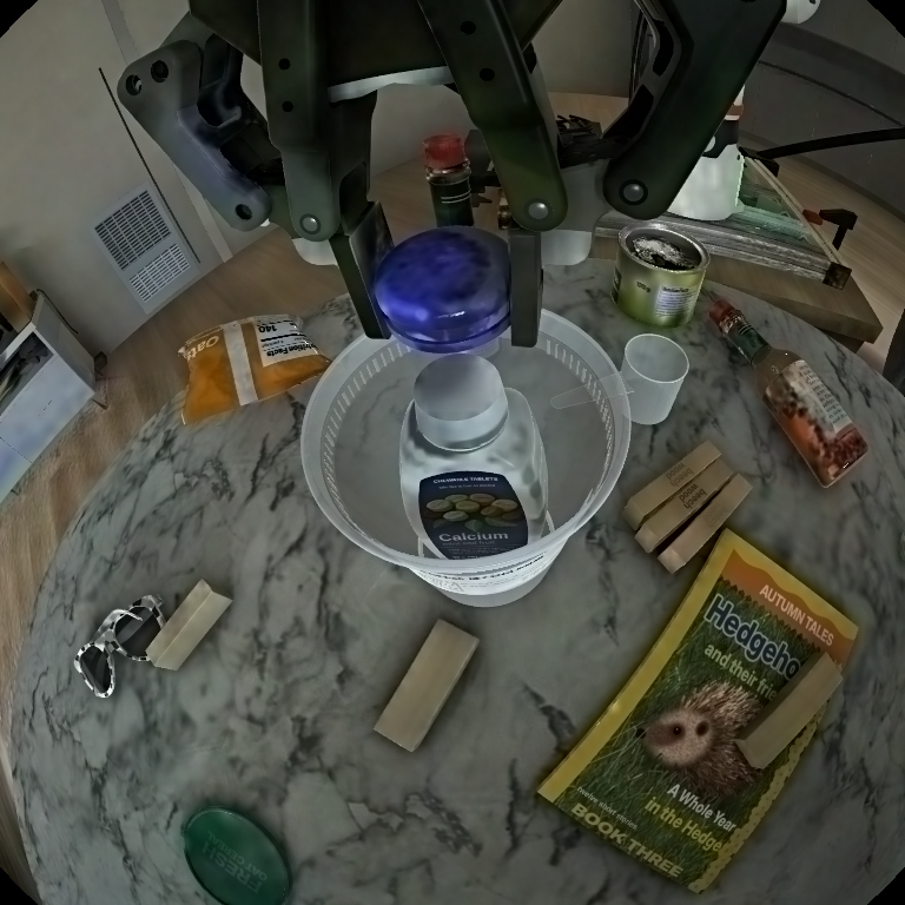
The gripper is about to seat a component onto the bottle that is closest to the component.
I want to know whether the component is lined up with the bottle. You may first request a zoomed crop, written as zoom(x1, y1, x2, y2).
zoom(360, 240, 610, 490)
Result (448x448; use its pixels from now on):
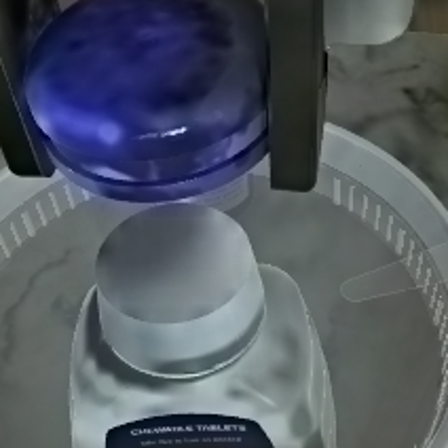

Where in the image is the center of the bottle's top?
(172, 258)

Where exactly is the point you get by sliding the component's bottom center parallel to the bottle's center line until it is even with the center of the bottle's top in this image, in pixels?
(187, 243)

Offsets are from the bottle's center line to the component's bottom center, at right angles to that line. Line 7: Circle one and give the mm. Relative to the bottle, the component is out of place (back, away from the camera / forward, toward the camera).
Back, away from the camera, 3 mm

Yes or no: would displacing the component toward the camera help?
Yes

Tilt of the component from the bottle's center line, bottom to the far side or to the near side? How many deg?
5° to the far side

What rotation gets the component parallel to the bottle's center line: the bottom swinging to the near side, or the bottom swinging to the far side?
near side

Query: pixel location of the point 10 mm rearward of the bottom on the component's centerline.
(153, 63)

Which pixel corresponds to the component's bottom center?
(164, 109)

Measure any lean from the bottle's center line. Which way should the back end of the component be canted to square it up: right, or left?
It should be canted right.

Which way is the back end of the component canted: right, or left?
It's canted left.

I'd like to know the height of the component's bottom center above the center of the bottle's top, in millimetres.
33
